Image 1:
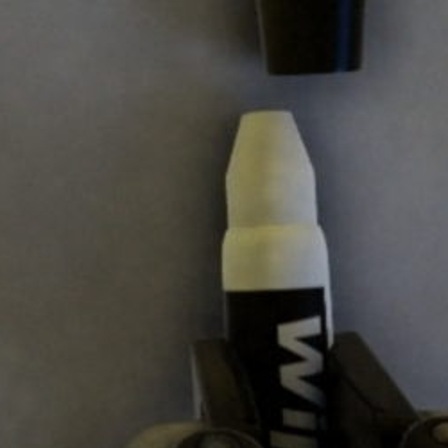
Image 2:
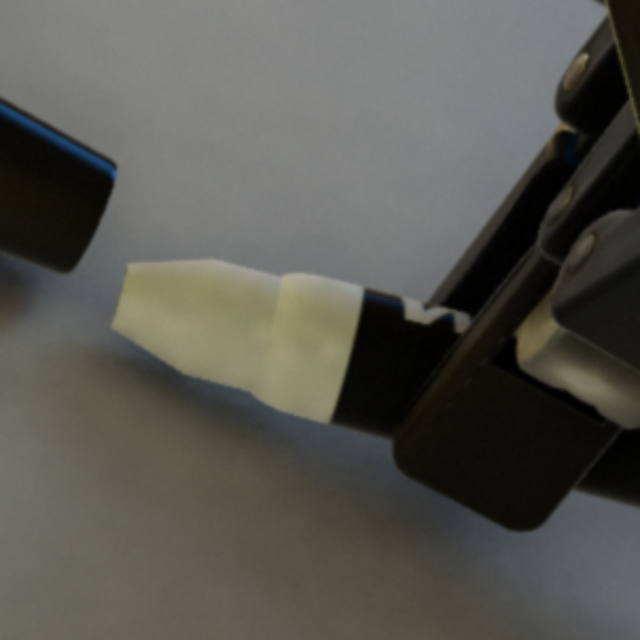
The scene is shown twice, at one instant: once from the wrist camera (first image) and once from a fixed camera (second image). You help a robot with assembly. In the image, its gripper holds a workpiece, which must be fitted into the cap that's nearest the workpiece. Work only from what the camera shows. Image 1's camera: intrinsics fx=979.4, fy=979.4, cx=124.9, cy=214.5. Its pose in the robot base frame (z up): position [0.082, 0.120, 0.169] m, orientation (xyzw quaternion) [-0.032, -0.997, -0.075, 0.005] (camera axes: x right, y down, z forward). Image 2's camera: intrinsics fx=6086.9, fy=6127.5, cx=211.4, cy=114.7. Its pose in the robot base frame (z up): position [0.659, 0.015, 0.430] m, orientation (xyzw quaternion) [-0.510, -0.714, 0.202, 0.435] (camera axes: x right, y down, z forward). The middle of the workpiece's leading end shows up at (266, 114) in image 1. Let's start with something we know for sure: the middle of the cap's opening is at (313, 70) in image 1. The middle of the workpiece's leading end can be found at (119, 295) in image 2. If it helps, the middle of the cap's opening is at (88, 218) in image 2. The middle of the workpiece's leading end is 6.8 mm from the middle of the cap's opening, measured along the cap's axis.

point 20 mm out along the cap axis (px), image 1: (317, 193)
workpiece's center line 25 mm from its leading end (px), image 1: (274, 265)
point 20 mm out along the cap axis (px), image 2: (234, 284)
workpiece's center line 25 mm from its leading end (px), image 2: (317, 348)
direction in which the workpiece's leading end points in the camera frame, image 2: [-0.97, -0.26, -0.03]
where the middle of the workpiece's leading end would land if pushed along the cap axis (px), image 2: (69, 273)
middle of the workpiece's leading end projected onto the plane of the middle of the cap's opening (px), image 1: (264, 73)
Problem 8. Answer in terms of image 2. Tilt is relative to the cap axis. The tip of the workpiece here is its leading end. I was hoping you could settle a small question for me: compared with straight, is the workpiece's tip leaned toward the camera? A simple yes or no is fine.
No
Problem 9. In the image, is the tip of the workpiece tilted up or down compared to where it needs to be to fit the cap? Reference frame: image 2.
down
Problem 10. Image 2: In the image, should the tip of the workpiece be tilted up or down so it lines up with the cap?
up
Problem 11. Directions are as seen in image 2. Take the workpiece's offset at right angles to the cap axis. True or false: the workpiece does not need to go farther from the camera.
False
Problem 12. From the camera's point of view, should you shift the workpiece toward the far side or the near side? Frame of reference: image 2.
The far side
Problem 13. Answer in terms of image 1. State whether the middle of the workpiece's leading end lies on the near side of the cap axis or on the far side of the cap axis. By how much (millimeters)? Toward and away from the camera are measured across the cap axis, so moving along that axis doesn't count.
2.1 mm to the far side
